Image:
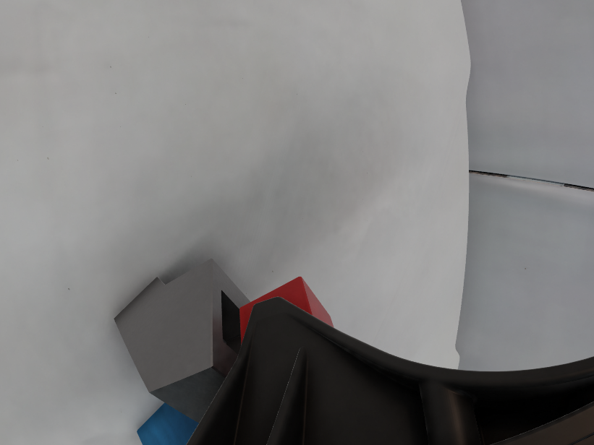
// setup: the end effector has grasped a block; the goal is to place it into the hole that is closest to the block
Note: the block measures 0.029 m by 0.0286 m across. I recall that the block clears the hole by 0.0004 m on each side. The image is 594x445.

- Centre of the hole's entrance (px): (241, 333)
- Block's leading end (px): (259, 350)
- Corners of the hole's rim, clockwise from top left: (221, 289), (256, 326), (263, 377), (222, 341)
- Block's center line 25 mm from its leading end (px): (313, 325)
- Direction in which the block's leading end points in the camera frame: [-0.85, 0.50, 0.19]
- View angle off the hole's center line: 68°
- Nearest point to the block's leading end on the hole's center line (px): (250, 329)
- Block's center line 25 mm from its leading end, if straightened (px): (313, 325)
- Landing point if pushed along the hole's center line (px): (250, 355)

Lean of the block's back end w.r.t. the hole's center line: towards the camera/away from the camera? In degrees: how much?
Towards, 1°

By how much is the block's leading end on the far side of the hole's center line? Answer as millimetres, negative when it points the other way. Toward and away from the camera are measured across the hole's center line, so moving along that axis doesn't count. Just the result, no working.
-2.0

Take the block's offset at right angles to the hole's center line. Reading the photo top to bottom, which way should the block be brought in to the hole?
Toward the top

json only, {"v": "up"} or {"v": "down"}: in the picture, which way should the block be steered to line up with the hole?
{"v": "up"}
